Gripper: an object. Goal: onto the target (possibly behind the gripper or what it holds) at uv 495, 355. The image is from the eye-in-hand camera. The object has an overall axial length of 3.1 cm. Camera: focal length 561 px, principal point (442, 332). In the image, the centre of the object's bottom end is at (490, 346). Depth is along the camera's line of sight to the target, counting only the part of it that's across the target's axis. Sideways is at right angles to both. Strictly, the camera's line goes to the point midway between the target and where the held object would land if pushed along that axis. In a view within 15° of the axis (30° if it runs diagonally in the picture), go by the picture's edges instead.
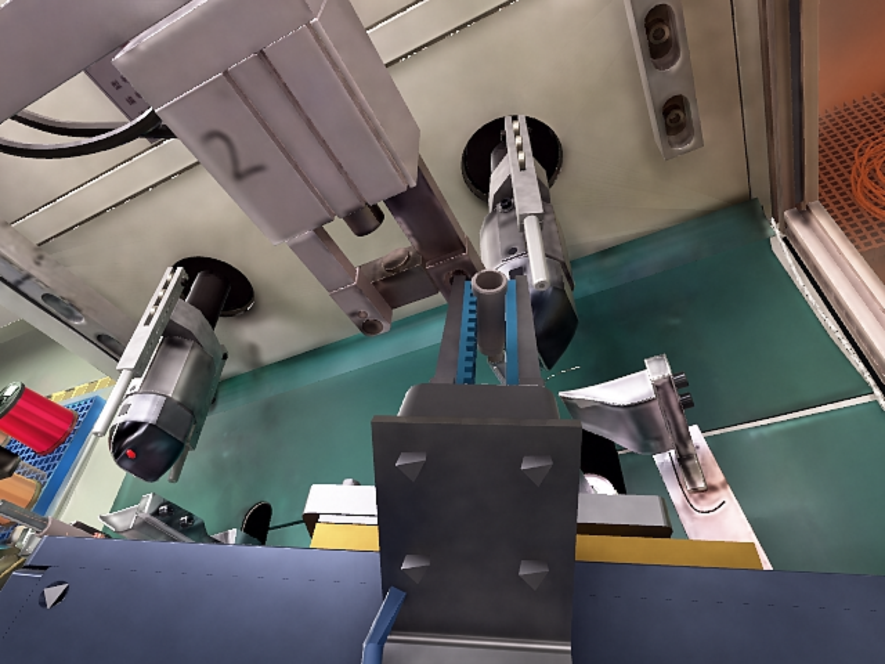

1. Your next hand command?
Swing the object's upper end 20° to the left and 9° further from the camera, pivoting on its leading end. Move the object 0.6 mm nearer to the camera. Then push it straight on.
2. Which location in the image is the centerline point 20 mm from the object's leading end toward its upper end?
(489, 304)
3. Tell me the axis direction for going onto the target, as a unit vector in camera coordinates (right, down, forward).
[0.44, 0.61, 0.66]
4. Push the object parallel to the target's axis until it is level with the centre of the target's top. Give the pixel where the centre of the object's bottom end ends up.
(495, 353)
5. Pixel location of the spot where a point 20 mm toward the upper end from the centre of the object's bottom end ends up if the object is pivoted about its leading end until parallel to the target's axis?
(466, 308)
